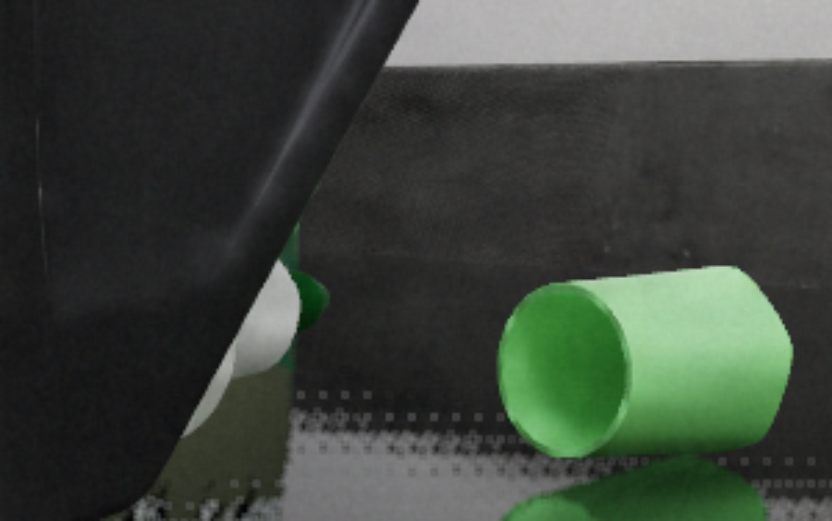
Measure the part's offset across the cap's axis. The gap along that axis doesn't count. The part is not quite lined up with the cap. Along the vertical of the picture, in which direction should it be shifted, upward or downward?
Downward

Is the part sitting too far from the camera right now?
No

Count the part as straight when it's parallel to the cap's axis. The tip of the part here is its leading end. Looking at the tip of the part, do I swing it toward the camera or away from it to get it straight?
Toward

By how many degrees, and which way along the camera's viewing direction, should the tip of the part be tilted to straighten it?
12° toward the camera

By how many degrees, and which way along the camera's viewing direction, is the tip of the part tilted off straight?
12° away from the camera
